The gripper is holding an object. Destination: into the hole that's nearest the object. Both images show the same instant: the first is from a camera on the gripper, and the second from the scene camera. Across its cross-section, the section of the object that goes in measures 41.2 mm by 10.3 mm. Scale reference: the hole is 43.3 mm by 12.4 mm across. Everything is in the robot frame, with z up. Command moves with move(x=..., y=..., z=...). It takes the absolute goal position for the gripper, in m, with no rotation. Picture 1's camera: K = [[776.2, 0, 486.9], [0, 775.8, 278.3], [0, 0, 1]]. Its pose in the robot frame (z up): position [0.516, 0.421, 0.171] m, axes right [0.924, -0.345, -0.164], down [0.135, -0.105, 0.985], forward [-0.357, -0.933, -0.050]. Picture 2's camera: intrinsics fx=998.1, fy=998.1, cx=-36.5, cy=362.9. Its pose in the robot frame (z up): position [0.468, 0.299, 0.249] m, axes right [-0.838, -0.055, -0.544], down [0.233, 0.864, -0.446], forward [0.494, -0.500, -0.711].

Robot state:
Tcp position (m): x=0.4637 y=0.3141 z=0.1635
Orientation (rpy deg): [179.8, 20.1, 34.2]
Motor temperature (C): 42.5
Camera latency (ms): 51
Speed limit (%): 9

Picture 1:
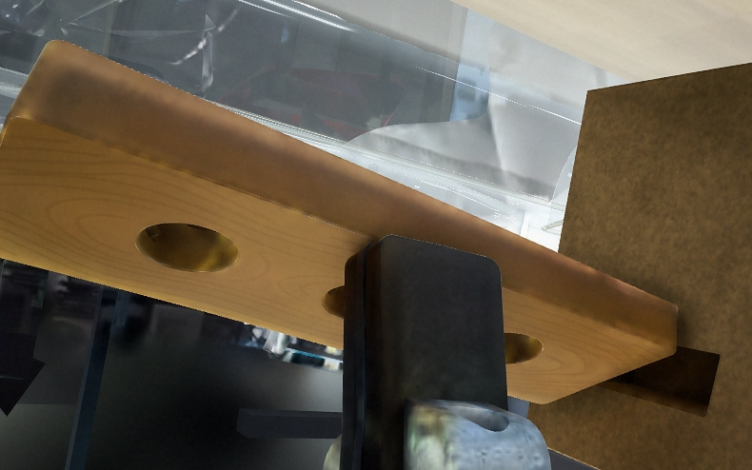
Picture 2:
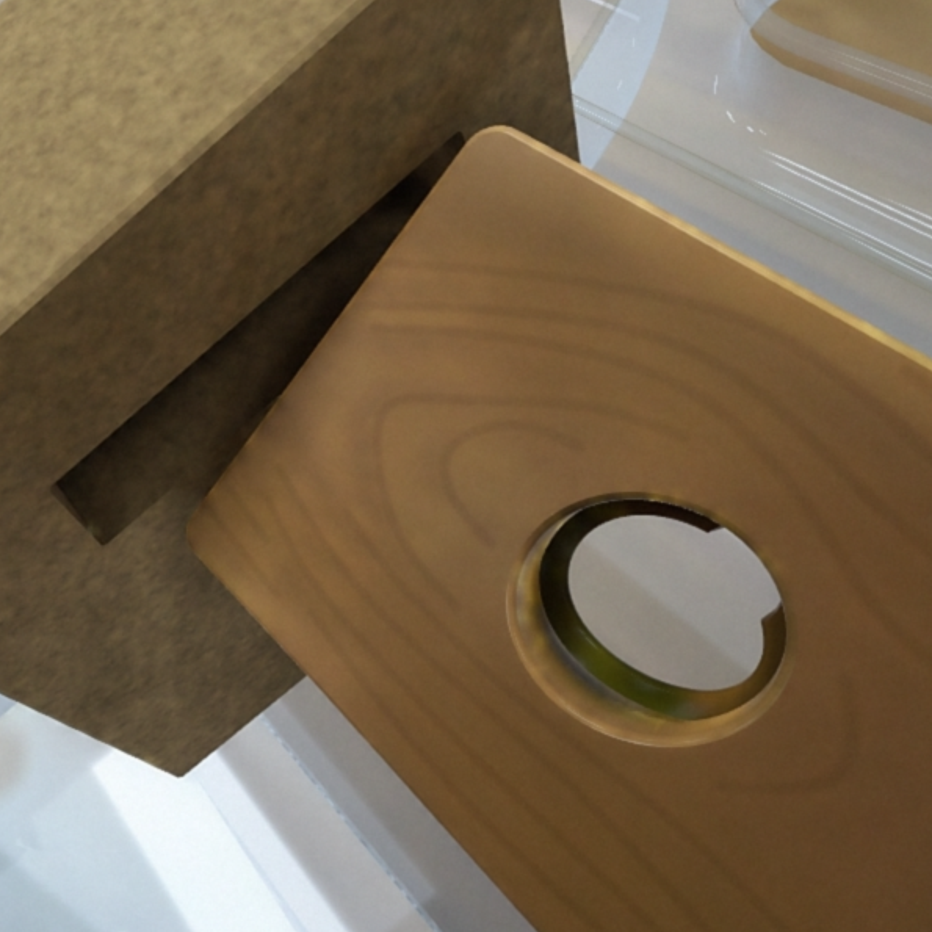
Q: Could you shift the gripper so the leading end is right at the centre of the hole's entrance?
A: move(x=0.4682, y=0.3134, z=0.1639)
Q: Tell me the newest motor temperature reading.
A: 42.5 C
